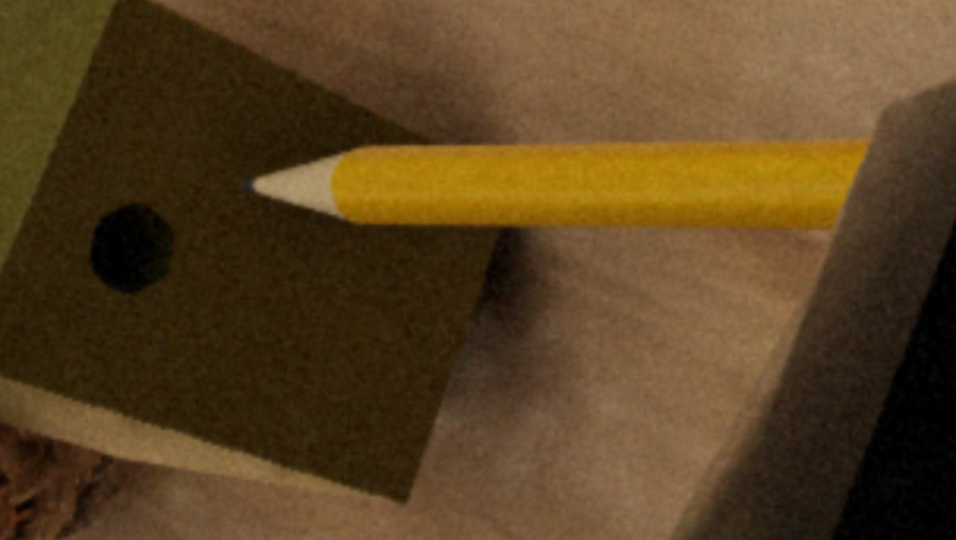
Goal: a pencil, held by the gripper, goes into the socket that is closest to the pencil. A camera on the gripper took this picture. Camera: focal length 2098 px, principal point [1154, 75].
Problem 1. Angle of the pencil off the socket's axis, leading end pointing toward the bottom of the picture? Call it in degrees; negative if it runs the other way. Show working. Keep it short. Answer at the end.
Leading end at [240, 185]
50 mm back along its center line: [603, 185]
If it were straight, that would be at [577, 198]
The difference has a component of 14.6 px toward the top of the picture
At about 11.18 px/mm, that's 14.6 / 11.18 = 1.3 mm
Its tail end leans asin(1.3 / 50) = 1° that way, so its leading end points toward the bottom of the picture
Final answer: +1

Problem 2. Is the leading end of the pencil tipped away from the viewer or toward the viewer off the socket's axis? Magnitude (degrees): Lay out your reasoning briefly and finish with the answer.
Leading end at [240, 185]
50 mm back along its center line: [603, 185]
If it were straight, that would be at [577, 198]
The difference has a component of 25.4 px away from the viewer
At about 8.58 px/mm, that's 25.4 / 8.58 = 3.0 mm
Its tail end leans asin(3.0 / 50) = 3° that way, so its leading end points toward the viewer
Final answer: toward, 3°

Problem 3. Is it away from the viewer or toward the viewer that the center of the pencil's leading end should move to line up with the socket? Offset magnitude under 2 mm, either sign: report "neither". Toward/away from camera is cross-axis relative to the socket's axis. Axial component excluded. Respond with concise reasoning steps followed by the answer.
Leading end at [240, 185], socket at [132, 248]
Gap along the axis ≈ 9.4 mm
Pushed straight in, it lands at [187, 183]
Its miss has a component of 48.1 px away from the viewer
Scale that way ≈ 9.09 px/mm
Offset = 48.1 / 9.09 = 5.3 mm
Final answer: toward
